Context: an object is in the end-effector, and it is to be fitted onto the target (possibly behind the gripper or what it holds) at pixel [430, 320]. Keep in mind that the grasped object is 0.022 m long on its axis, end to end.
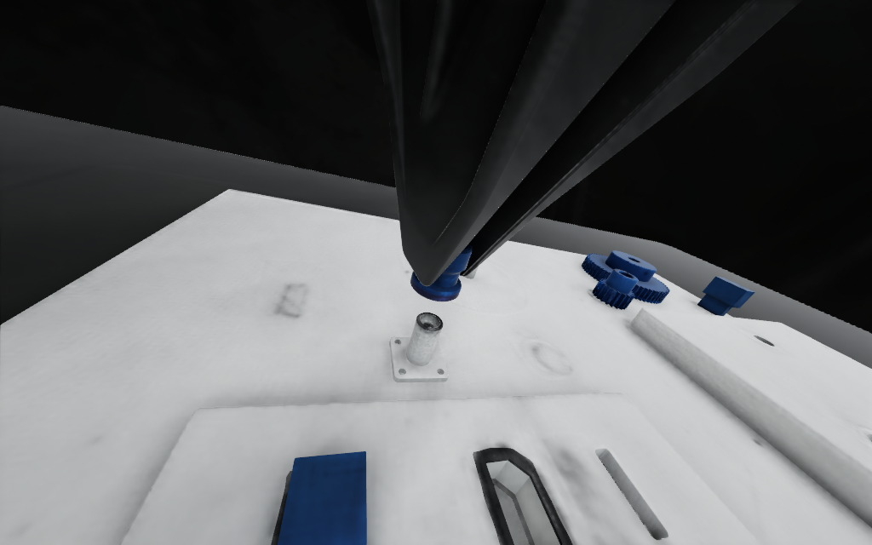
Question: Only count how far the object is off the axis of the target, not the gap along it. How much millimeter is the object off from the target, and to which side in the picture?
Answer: 2 mm to the left

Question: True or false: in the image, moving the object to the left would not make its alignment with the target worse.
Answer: False
